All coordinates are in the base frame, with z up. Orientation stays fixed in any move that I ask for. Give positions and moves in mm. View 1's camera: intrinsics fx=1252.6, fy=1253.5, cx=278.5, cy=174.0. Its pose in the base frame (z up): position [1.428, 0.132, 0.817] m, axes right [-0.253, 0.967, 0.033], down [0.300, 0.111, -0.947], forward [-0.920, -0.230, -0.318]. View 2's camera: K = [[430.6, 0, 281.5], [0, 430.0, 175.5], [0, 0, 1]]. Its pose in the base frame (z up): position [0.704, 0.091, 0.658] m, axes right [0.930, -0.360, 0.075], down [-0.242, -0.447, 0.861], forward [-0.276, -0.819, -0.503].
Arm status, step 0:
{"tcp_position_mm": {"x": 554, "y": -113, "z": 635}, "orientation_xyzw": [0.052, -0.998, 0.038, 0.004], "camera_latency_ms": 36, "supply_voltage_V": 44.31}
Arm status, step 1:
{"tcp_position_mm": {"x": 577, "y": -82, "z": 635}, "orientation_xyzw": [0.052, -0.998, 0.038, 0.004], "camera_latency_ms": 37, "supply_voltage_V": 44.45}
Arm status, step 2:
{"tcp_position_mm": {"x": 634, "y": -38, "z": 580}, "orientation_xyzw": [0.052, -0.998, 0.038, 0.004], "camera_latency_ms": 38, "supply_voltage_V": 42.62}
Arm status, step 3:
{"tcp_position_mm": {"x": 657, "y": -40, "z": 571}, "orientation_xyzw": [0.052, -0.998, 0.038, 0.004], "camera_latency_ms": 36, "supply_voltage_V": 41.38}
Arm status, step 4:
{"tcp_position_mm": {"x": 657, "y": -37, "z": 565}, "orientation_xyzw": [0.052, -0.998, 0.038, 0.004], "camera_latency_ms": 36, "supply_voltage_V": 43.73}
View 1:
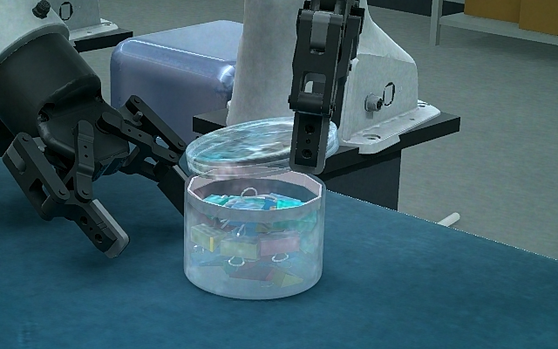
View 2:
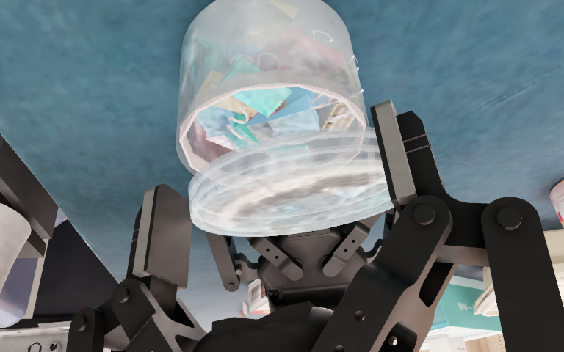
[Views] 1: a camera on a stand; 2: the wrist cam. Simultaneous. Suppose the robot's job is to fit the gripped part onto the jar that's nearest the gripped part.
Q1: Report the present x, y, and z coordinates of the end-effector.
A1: {"x": 657, "y": -37, "z": 565}
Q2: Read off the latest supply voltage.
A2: 43.73 V
